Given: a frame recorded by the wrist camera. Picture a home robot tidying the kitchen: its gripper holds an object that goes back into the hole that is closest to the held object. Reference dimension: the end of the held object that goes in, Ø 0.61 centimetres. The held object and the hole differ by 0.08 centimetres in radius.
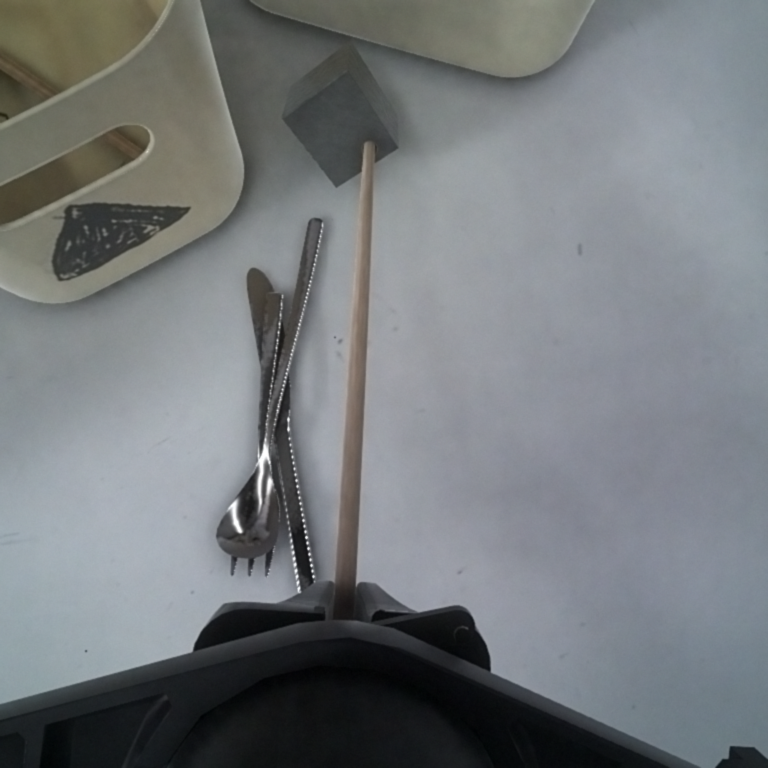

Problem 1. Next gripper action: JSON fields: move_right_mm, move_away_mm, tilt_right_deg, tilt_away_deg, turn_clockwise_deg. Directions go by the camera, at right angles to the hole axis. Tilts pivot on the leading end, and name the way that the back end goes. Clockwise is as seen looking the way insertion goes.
{"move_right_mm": 0.2, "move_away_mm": 4.0, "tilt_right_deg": 1, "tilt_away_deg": -13, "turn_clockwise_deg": 0}
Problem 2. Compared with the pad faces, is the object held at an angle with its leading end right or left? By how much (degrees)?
Left, 2°
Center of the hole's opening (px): (369, 149)
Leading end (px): (369, 144)
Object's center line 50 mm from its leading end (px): (365, 216)
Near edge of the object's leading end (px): (369, 140)
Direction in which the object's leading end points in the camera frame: [0.03, -0.88, 0.47]
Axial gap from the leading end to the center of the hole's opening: 4 mm
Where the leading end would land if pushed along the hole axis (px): (369, 141)
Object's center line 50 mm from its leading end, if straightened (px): (367, 196)
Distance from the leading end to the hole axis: 4 mm
